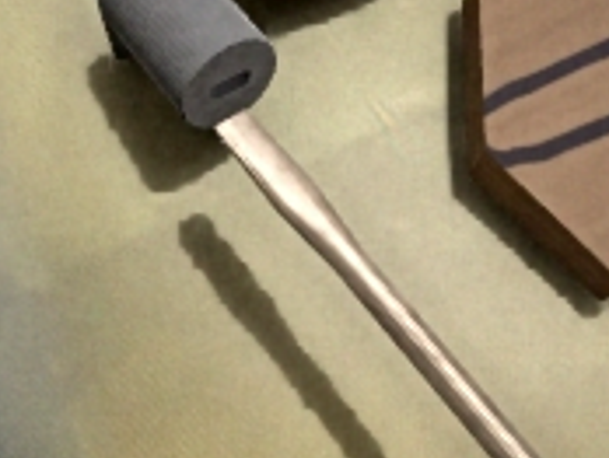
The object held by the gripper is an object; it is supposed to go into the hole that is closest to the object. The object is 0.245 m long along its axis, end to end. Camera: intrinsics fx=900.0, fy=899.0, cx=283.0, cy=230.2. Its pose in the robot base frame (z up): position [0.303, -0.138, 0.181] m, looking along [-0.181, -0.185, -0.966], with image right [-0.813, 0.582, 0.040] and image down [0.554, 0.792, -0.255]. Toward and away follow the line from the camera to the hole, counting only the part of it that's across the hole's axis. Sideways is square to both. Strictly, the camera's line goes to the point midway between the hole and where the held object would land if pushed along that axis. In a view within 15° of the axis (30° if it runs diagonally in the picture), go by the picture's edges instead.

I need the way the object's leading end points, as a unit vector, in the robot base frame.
[0.05, -1.00, -0.05]

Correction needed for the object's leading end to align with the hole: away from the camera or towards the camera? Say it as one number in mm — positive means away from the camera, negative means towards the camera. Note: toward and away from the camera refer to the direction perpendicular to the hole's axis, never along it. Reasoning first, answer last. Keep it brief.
Leading end at [230, 119], hole at [230, 85]
Gap along the axis ≈ 9.7 mm
Pushed straight in, it lands at [200, 84]
Its miss has a component of 20.2 px towards the camera
Scale that way ≈ 3.17 px/mm
Offset = 20.2 / 3.17 = 6.4 mm
Final answer: 6.4

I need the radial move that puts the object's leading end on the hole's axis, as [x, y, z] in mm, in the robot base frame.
[-5.5, 1.3, -5.0]

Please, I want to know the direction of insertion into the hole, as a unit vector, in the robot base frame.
[0.00, -0.97, -0.25]

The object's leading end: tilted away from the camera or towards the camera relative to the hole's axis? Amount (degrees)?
towards, 11°

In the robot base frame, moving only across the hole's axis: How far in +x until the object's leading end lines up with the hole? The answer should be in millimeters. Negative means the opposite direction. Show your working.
Move right ≈ 4.0 mm, along [-0.97, -0.06, 0.24]
Move away from the camera ≈ 6.4 mm, along [-0.25, 0.24, -0.94]
x: 4.0 × -0.97 + 6.4 × -0.25 = -5.5 mm
Final answer: -5.5

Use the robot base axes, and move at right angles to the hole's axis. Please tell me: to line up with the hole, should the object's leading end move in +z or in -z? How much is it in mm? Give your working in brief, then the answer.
Move right ≈ 4.0 mm, along [-0.97, -0.06, 0.24]
Move away from the camera ≈ 6.4 mm, along [-0.25, 0.24, -0.94]
z: 4.0 × 0.24 + 6.4 × -0.94 = -5.1 mm
Final answer: -z, 5.1 mm
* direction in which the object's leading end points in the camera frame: [-0.62, -0.75, 0.23]
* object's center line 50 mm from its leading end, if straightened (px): [413, 336]
